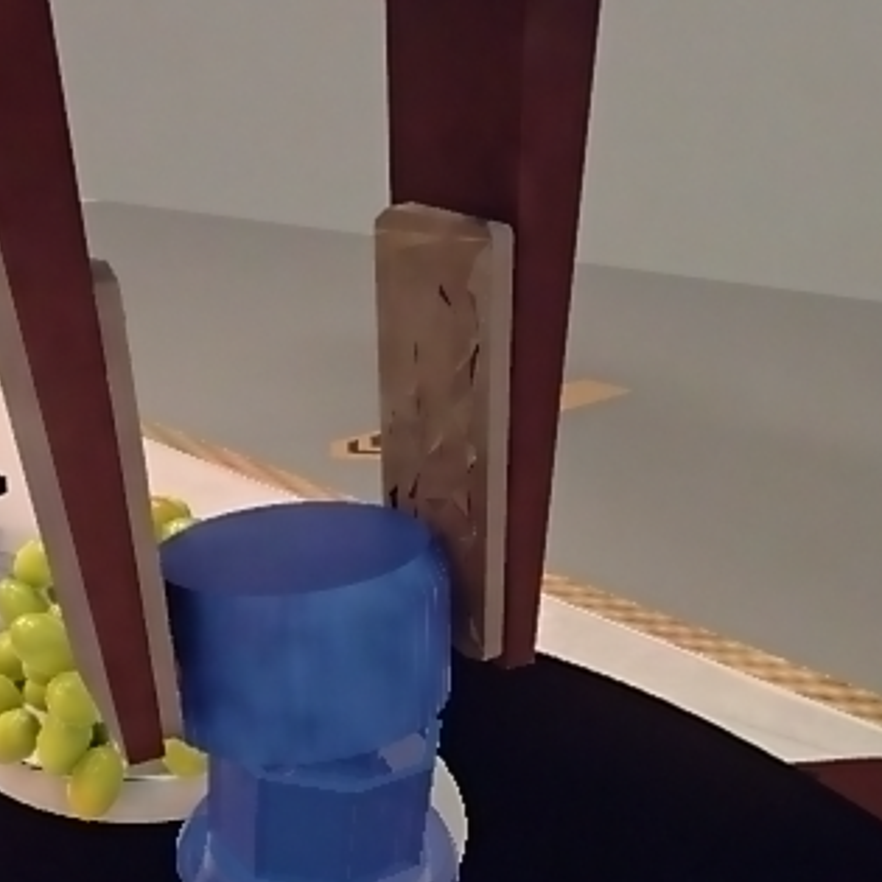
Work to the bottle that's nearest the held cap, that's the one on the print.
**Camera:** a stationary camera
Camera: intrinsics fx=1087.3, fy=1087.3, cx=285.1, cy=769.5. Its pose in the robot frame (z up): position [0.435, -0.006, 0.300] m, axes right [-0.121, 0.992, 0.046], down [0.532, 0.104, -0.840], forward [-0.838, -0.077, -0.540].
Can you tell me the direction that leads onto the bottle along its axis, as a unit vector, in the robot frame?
[0.00, 0.00, -1.00]
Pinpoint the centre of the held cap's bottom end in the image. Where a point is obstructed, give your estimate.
(303, 691)
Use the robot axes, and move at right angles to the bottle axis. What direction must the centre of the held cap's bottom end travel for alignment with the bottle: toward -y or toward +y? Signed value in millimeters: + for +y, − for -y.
+2.8
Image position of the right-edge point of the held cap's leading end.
(450, 682)
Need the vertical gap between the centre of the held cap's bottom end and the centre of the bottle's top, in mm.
3.6
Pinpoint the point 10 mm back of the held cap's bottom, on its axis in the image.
(295, 601)
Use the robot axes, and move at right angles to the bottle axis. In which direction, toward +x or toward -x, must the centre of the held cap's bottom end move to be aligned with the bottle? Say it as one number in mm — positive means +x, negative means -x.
+0.7
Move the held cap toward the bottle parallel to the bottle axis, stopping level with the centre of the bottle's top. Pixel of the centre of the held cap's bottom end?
(301, 721)
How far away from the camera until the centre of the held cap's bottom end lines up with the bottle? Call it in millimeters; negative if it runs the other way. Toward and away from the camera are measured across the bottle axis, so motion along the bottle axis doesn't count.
-0.9
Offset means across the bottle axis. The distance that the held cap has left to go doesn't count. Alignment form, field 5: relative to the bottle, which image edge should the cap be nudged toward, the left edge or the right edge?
Right edge
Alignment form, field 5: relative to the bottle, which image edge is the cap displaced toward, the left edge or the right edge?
Left edge
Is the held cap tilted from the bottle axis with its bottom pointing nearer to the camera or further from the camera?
Nearer
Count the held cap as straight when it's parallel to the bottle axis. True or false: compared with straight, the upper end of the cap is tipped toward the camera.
False
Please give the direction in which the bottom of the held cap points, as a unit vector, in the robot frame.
[0.02, 0.14, -0.99]
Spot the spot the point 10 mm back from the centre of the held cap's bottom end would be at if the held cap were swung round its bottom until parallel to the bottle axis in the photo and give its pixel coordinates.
(309, 602)
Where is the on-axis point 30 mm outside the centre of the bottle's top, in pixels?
(349, 441)
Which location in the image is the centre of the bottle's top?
(327, 727)
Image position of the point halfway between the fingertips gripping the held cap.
(297, 656)
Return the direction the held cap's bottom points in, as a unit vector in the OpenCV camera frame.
[0.09, 0.86, 0.50]
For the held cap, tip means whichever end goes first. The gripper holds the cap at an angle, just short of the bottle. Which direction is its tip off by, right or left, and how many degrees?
Right, 8.0 degrees
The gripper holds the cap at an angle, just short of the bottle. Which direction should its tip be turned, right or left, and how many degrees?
Left, 8.0 degrees
